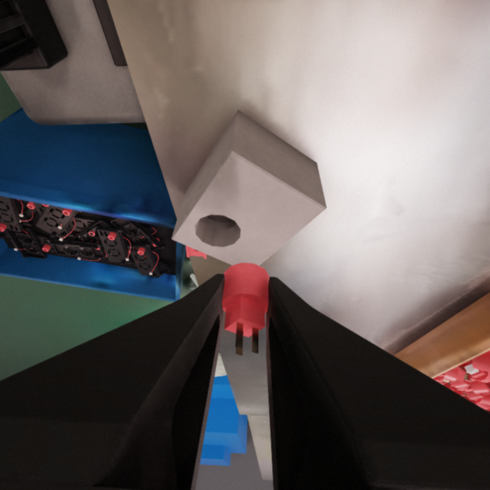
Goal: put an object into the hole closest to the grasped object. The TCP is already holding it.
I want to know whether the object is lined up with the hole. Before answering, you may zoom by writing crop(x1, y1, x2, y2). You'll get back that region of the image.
crop(110, 180, 350, 420)
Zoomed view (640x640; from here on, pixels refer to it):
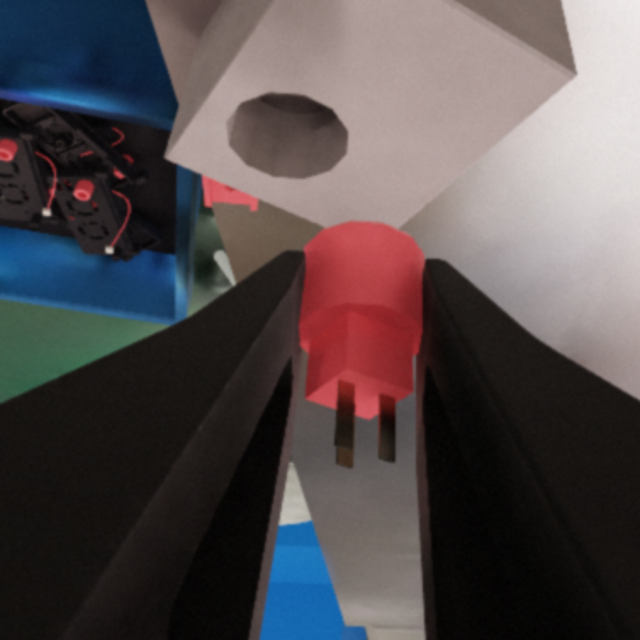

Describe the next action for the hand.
Move the object 13.9 mm left and 9.1 mm to the far side. Then guide it straight in.

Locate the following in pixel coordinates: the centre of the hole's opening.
(287, 138)

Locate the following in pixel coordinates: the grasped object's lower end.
(363, 254)

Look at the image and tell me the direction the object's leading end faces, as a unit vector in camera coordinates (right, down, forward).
[0.03, -0.74, 0.67]

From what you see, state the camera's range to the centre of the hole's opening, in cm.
13.6 cm

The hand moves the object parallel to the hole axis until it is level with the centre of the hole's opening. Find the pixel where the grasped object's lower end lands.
(371, 109)

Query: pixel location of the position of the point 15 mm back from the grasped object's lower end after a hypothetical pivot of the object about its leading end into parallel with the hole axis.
(358, 349)

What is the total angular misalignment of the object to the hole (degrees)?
1 degree
